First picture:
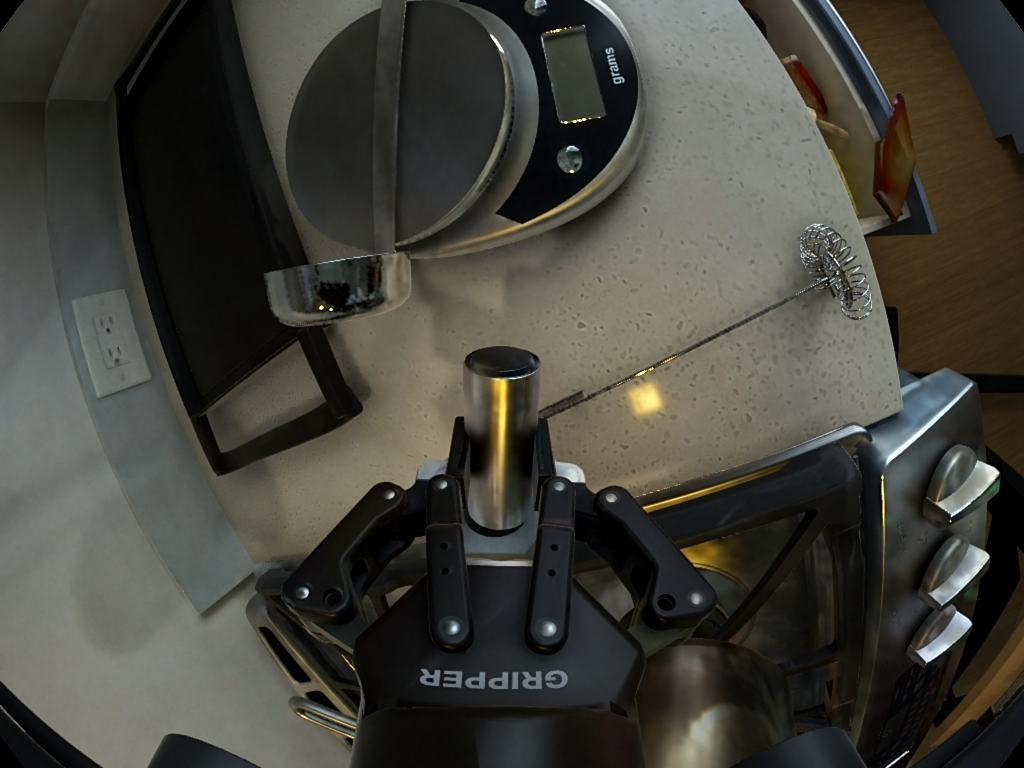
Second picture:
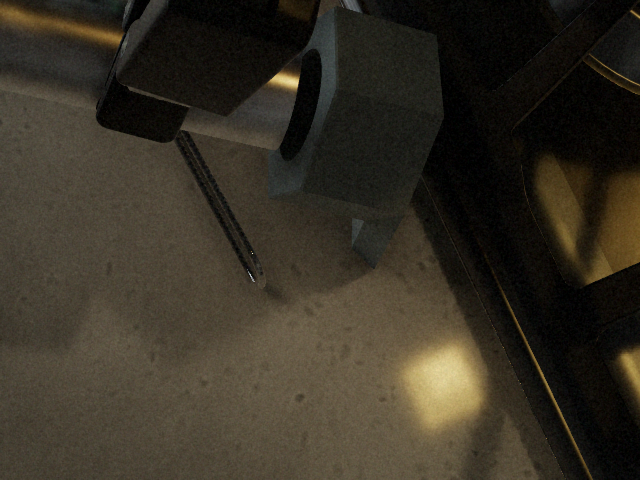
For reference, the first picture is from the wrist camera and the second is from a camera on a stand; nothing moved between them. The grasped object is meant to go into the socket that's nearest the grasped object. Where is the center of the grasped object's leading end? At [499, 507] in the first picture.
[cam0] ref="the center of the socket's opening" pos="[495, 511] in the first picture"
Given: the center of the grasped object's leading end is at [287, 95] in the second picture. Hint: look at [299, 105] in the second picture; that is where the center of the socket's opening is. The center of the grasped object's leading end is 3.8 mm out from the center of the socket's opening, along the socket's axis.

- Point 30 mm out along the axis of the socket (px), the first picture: [492, 469]
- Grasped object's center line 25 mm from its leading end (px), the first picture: [500, 468]
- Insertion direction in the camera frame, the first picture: [0.03, 0.83, 0.55]
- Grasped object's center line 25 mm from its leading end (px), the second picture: [198, 75]
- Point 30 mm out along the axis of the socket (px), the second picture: [195, 78]
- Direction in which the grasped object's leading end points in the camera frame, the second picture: [0.96, 0.20, 0.21]
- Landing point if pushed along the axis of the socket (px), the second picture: [299, 99]
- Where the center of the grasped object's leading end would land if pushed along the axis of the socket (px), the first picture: [499, 512]

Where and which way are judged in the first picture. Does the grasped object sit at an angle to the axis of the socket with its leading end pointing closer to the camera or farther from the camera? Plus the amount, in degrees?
5° closer

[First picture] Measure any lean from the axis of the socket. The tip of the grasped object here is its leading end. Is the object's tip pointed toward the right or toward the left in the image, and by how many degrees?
Toward the left, 4°

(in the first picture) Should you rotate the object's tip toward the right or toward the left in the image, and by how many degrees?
Toward the right, 4°

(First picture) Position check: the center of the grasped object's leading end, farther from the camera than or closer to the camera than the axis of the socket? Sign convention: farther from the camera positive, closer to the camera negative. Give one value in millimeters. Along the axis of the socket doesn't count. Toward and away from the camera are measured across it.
-0.3

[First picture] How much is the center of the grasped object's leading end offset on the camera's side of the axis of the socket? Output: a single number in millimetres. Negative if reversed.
0.3

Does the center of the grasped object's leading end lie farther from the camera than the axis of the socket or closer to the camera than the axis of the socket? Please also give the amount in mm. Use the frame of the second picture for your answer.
1.3 mm farther

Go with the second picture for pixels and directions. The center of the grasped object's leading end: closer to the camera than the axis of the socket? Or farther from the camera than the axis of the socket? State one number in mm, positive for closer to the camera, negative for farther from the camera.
-1.3
